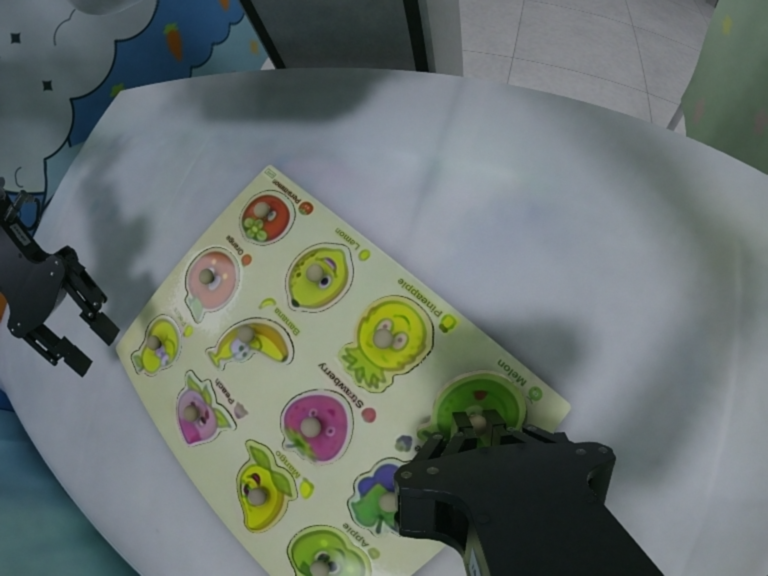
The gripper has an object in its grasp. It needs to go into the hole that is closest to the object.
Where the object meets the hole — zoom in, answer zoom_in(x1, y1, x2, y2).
zoom_in(390, 290, 600, 500)
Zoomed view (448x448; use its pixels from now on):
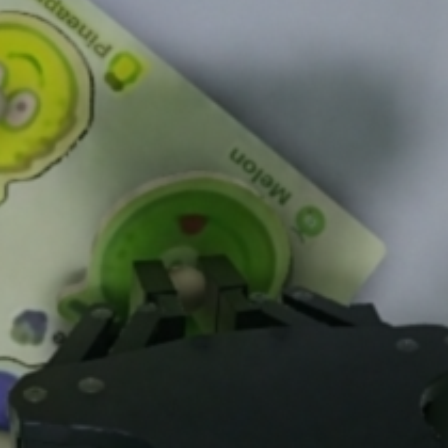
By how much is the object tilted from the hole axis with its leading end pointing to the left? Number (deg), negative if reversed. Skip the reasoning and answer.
9
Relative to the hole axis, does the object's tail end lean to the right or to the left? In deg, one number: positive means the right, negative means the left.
9
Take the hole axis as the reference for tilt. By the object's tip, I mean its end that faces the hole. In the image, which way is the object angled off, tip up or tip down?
Tip up
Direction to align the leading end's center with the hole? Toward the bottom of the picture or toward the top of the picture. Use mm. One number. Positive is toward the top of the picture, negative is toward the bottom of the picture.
-2
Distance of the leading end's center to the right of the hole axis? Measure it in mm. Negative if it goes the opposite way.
-4
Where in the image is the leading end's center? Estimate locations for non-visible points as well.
(172, 279)
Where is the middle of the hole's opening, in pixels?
(185, 282)
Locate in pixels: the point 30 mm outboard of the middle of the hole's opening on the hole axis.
(191, 288)
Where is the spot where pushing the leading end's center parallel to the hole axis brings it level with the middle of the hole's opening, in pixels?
(170, 276)
